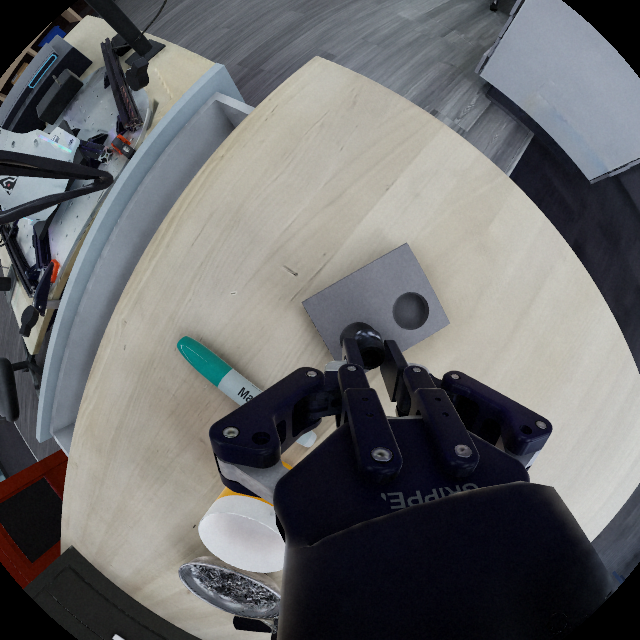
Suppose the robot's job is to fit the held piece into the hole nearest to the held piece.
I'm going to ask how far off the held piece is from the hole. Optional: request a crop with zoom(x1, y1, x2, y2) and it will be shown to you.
zoom(330, 290, 430, 390)
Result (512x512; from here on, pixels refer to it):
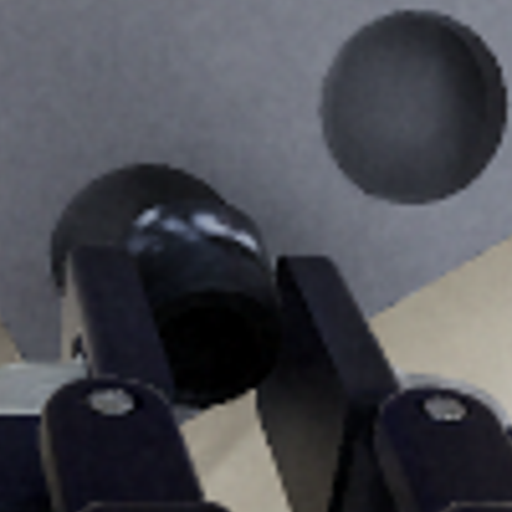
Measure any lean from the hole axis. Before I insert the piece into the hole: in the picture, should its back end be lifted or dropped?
Lifted
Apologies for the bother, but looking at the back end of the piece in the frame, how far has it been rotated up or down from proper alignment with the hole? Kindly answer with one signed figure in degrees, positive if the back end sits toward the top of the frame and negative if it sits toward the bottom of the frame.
-27°
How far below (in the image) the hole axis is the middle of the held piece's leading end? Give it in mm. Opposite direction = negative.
-0.9
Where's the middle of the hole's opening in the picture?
[146, 261]
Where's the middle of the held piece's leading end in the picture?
[189, 265]
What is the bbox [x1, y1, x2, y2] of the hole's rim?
[48, 164, 243, 356]
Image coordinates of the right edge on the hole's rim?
[244, 262]
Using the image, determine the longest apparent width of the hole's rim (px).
198 px
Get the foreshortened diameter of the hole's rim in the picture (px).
191 px
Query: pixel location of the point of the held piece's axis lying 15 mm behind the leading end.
[202, 340]
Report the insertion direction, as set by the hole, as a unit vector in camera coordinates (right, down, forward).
[0.09, -0.08, 0.99]
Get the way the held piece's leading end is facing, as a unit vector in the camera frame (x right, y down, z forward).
[0.03, -0.53, 0.85]
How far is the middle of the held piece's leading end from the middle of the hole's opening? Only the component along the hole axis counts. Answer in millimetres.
Can't tell exactly from nearly end-on: about 0 to 16 mm. A look from the side would settle it.
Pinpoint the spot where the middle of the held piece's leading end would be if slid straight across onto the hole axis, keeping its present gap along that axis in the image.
[149, 271]
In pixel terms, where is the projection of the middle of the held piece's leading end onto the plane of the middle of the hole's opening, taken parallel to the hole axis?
[184, 255]
